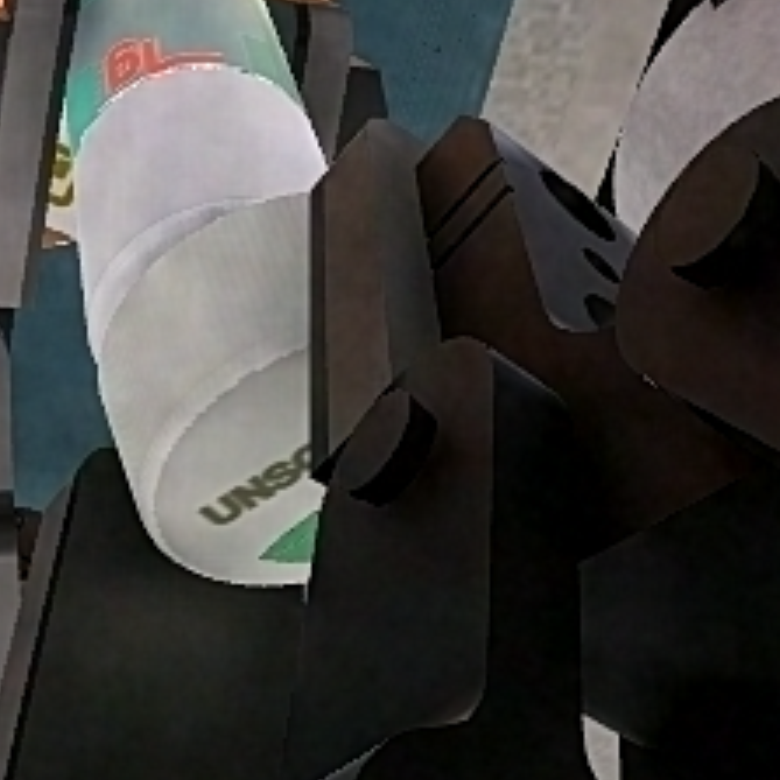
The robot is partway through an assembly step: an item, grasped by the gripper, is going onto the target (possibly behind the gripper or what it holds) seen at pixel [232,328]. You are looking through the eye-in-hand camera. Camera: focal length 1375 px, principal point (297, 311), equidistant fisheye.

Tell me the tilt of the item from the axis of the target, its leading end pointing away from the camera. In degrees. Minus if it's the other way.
-7
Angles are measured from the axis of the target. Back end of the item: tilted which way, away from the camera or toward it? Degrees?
Away from the camera, 7°
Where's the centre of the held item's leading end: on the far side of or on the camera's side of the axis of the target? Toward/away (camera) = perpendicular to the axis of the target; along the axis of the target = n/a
Camera's side
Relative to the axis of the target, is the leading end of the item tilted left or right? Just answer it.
Left
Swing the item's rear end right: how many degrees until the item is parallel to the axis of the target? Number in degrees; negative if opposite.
-7
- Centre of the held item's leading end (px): (286, 340)
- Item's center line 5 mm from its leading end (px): (305, 383)
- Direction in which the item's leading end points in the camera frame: [-0.31, -0.68, 0.67]
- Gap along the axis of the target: 4 mm
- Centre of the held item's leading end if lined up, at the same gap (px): (240, 360)
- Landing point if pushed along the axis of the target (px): (278, 308)
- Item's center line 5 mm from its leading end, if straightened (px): (297, 380)
